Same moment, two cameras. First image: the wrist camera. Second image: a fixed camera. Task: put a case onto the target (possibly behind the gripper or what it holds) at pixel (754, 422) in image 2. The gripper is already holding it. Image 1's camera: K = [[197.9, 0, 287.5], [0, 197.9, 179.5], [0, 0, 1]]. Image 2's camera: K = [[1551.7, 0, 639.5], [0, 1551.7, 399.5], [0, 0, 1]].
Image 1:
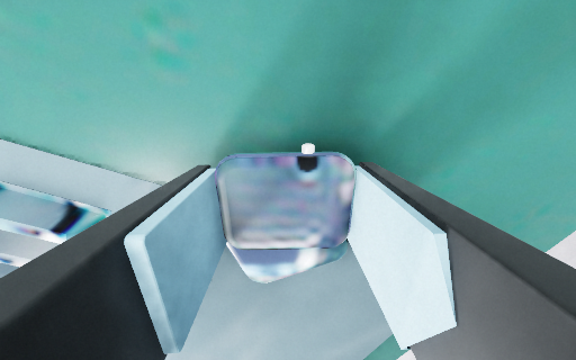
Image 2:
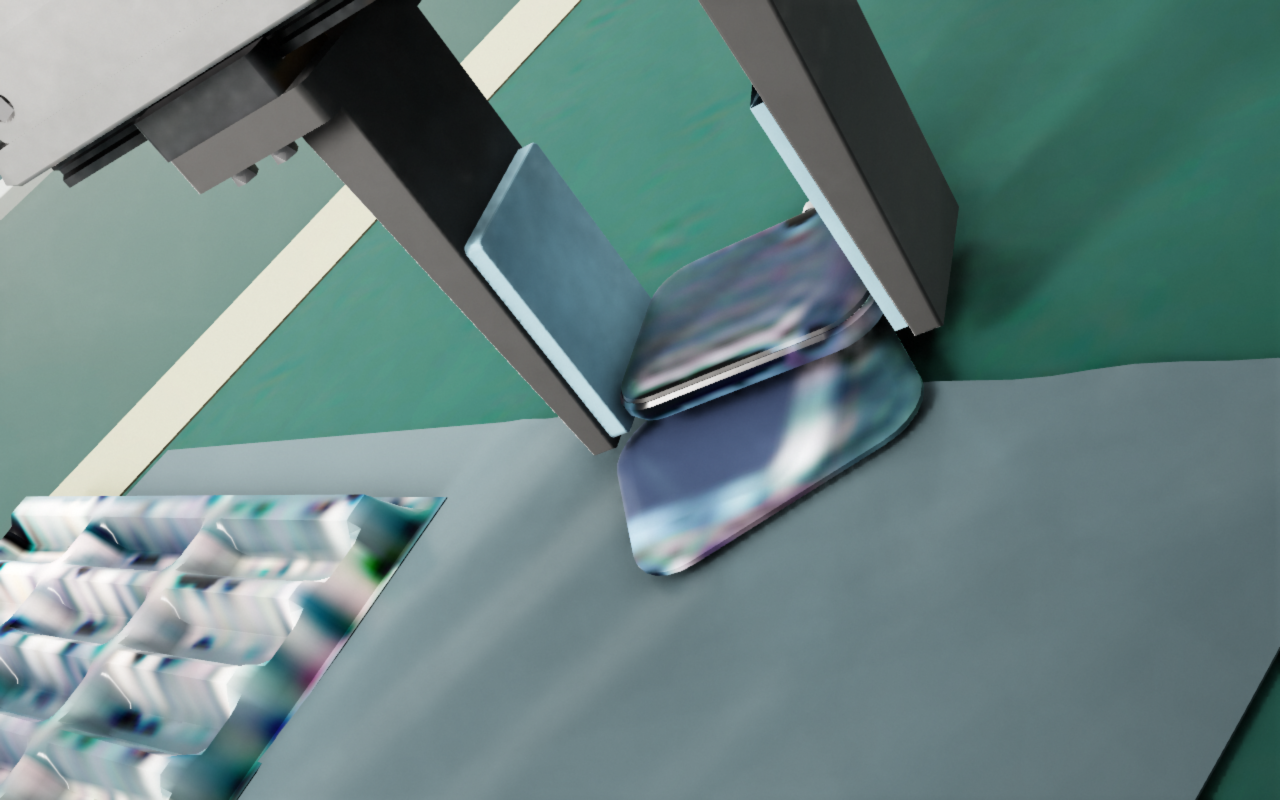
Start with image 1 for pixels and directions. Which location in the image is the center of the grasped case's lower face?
[286, 196]
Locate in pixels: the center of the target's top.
[285, 242]
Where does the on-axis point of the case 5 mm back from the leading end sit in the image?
[286, 203]
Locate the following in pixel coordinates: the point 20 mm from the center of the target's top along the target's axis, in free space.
[285, 286]
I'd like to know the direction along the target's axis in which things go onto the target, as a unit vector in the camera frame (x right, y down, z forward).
[-0.02, -0.39, 0.92]
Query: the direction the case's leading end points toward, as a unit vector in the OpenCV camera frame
[-0.01, -0.36, 0.93]
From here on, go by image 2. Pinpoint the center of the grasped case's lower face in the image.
[772, 312]
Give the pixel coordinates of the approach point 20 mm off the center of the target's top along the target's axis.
[677, 324]
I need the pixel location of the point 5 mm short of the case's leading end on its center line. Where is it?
[754, 288]
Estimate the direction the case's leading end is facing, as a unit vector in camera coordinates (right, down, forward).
[0.56, 0.70, 0.45]
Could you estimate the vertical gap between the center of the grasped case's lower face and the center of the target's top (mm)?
2.1 mm
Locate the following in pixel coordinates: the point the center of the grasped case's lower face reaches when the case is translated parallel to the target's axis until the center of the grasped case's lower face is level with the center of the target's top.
[779, 322]
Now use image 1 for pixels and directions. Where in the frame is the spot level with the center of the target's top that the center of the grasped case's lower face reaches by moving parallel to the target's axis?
[286, 194]
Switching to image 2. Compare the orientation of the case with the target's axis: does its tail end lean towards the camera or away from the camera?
away
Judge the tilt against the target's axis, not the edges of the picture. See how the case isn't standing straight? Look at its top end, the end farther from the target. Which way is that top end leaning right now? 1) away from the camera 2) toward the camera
1
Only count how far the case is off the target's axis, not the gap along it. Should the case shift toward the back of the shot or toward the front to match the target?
Toward the front
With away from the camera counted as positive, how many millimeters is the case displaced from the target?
18.8 mm
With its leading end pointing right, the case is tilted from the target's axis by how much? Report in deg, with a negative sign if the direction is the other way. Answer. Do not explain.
-1
